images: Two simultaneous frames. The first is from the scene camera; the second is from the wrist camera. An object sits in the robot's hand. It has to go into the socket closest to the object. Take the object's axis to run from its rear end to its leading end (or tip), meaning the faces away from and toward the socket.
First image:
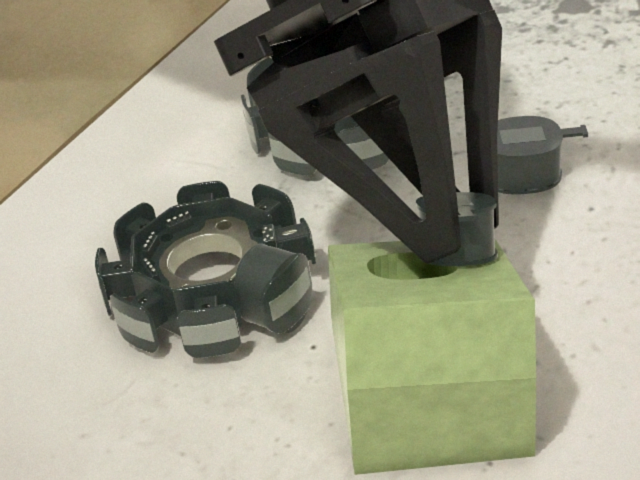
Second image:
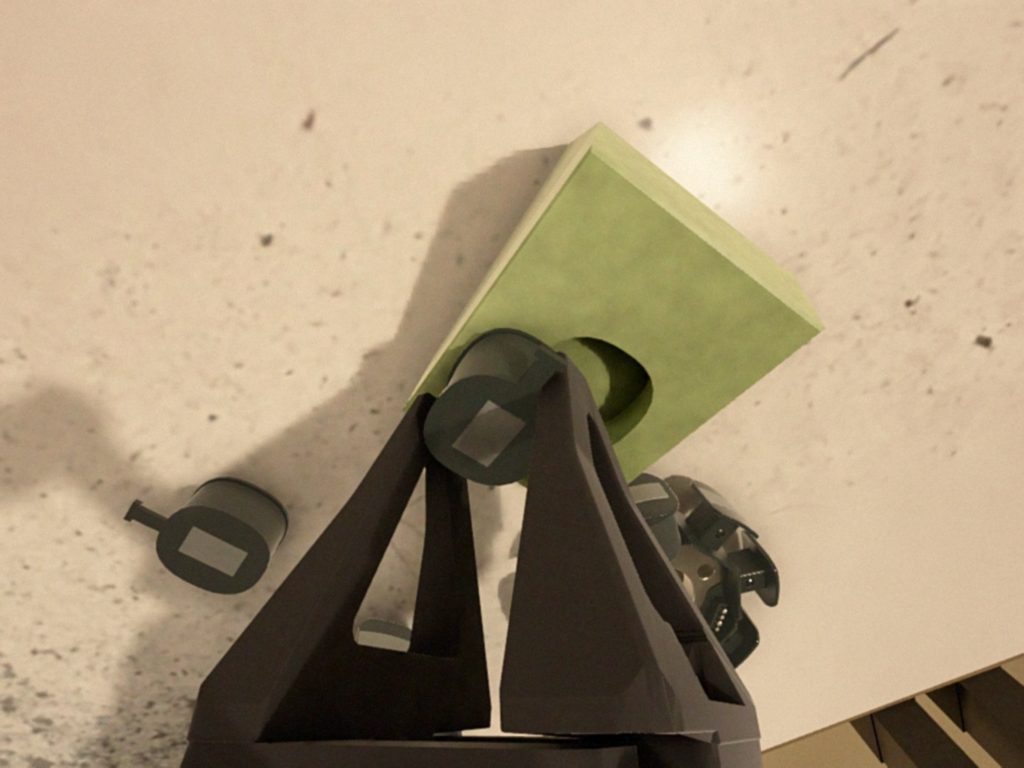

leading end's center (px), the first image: [457, 255]
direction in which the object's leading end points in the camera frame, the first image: [0.05, 0.97, 0.22]
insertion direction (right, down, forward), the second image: [0.19, -0.56, 0.80]
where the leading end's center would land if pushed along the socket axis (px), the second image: [507, 382]
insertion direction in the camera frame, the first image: [0.05, 0.97, 0.25]

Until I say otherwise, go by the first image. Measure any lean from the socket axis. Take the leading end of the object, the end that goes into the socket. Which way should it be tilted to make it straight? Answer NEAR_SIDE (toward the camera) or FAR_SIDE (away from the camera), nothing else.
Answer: FAR_SIDE

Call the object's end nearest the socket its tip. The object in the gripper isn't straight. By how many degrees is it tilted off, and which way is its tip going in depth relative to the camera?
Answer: 2°, tip toward the camera
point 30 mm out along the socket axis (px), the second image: [567, 483]

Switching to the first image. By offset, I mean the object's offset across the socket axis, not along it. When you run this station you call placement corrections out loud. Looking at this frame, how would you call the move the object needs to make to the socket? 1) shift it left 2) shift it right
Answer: 1

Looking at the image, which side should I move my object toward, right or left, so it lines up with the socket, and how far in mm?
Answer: Left, 17 mm
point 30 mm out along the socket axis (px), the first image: [409, 183]
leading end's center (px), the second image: [506, 383]
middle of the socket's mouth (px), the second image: [580, 400]
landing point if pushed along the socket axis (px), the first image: [457, 256]
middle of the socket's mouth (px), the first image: [412, 265]
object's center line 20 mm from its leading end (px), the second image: [488, 434]

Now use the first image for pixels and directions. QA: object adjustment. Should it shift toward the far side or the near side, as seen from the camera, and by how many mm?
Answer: Near side, 10 mm

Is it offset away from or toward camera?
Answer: Away

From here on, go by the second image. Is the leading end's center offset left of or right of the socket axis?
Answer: left

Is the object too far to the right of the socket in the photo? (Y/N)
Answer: N
